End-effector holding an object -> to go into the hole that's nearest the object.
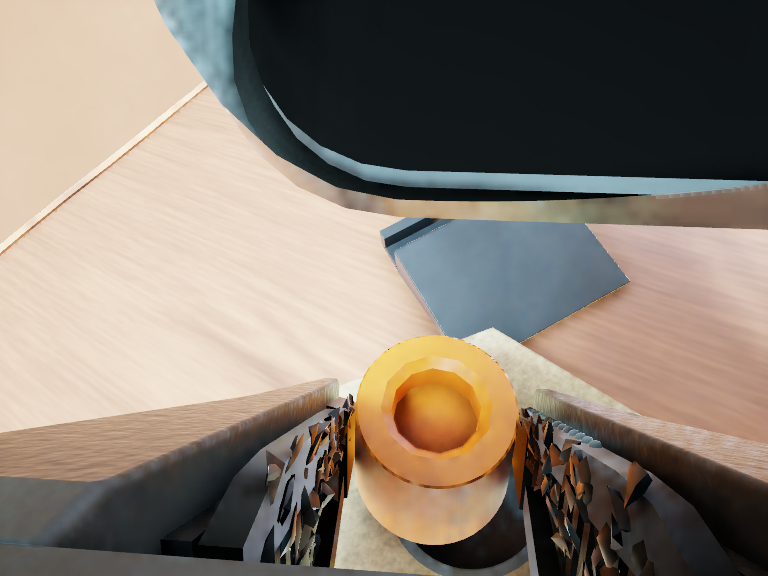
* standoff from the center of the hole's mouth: 13.2 mm
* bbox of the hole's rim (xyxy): [396, 419, 545, 568]
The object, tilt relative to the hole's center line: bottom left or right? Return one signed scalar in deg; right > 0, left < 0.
-9
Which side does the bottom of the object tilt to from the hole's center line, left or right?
left
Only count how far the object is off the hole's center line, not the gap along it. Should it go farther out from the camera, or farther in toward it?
Farther in toward the camera, 2.7 mm.
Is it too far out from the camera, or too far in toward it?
Too far out from the camera, 2.7 mm.
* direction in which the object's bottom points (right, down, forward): [0.04, 0.57, 0.82]
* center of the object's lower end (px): [431, 462]
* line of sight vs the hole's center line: 19°
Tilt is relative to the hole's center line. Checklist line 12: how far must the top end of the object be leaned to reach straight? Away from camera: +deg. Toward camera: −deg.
7°
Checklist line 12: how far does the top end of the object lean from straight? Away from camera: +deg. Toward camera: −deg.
-7°
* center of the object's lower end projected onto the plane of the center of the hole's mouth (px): [440, 484]
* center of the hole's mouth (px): [468, 488]
